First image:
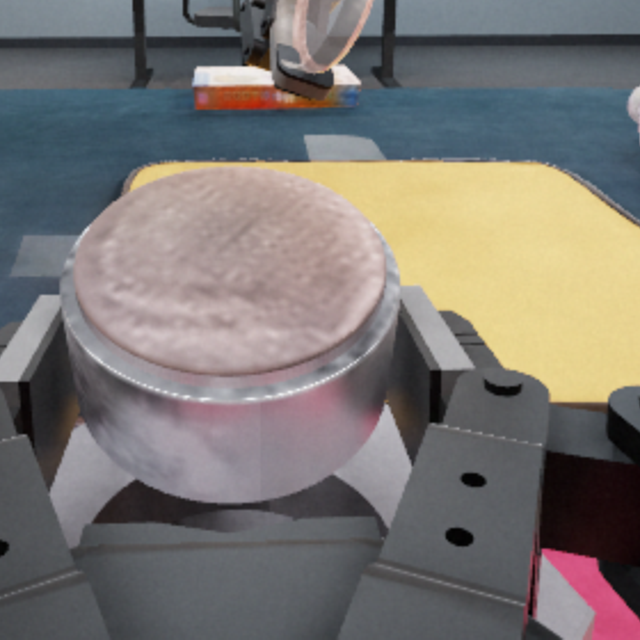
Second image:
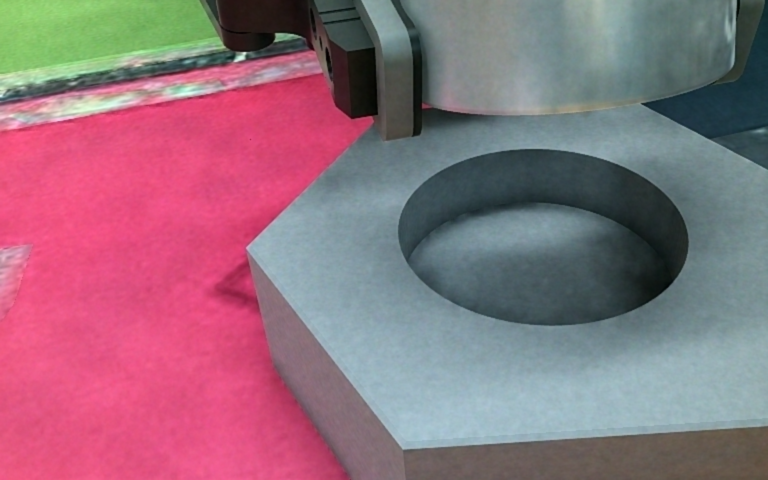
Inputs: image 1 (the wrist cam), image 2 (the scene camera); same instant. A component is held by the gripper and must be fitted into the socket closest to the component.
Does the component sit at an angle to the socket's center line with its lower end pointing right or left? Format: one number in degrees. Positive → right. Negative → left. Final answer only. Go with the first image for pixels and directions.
0

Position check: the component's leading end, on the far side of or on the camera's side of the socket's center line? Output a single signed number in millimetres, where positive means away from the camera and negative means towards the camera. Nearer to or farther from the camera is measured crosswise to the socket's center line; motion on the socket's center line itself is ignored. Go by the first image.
5.0

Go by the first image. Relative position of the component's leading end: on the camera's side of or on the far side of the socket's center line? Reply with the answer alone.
far side

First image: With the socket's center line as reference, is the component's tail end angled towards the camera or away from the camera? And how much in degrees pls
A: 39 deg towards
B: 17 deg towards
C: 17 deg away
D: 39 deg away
B

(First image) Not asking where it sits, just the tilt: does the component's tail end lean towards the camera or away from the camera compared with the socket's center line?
towards

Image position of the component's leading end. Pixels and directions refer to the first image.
(232, 364)

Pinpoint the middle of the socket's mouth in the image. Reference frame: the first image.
(237, 553)

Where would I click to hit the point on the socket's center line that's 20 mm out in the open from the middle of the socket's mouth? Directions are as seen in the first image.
(236, 467)

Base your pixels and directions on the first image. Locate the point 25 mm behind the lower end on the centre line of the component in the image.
(230, 264)

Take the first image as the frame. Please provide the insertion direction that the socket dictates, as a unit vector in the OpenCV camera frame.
[0.01, 0.96, 0.27]

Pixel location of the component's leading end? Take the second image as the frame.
(564, 75)

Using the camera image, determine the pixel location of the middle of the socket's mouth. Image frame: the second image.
(539, 225)

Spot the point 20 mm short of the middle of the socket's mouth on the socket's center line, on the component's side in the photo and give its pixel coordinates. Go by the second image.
(544, 148)

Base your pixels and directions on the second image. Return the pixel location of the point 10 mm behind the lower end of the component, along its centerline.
(562, 20)

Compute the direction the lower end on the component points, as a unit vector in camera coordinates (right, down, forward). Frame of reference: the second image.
[0.13, 0.92, 0.38]

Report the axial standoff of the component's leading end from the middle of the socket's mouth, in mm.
39.1 mm

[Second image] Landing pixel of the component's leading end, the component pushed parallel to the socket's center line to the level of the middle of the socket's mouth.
(551, 237)

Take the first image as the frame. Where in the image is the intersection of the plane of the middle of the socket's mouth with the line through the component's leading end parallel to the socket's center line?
(233, 534)

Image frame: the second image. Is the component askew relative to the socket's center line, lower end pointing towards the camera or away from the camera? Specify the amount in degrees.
towards, 15 deg

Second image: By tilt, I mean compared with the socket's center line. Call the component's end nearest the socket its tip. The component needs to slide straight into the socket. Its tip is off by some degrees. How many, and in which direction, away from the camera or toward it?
15 degrees, toward the camera.

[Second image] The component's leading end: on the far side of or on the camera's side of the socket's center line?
camera's side

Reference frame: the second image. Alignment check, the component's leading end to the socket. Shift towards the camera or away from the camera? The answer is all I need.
away
